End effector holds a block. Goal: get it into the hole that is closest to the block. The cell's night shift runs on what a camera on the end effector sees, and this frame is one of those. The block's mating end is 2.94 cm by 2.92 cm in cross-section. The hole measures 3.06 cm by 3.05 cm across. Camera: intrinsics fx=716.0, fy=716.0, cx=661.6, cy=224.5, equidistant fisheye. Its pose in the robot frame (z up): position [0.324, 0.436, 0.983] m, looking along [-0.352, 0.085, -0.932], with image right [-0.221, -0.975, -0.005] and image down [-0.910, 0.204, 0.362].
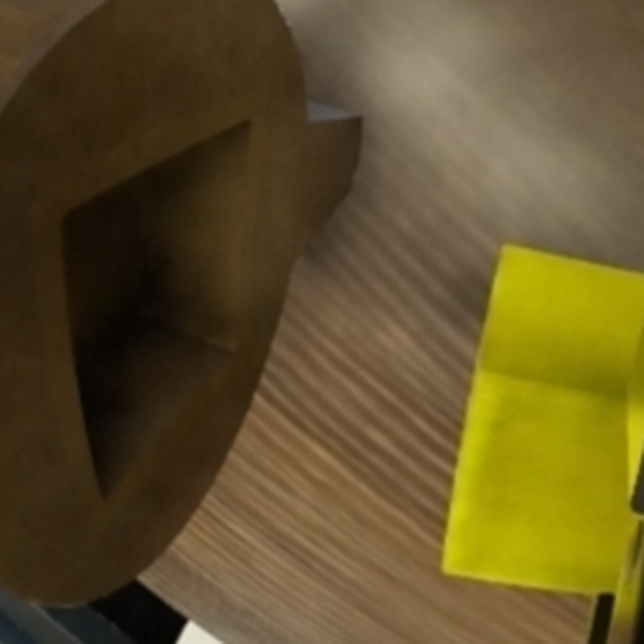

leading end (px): (468, 402)
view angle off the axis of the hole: 60.0°
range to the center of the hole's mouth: 7.7 cm
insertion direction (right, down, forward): [-0.96, -0.28, -0.10]
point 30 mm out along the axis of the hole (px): (442, 398)
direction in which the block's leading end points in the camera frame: [-0.95, -0.23, -0.21]
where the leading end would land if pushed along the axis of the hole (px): (237, 324)

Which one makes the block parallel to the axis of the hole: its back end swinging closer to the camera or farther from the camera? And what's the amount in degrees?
closer, 5.3°

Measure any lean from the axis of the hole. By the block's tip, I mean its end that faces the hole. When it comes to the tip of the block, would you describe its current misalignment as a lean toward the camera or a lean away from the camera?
Toward

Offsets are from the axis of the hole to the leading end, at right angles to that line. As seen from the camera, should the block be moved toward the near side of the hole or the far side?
near

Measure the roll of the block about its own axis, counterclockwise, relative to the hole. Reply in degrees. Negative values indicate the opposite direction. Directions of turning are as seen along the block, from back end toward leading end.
0.2

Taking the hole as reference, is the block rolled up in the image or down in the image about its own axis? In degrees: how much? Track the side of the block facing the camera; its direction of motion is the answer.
down, 0.2°

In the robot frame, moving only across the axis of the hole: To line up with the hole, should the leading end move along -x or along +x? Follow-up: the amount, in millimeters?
+x, 10 mm

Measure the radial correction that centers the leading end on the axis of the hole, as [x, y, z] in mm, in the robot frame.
[9.7, -5.6, 14.6]

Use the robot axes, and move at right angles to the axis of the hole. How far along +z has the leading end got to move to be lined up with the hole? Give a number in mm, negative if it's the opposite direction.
15
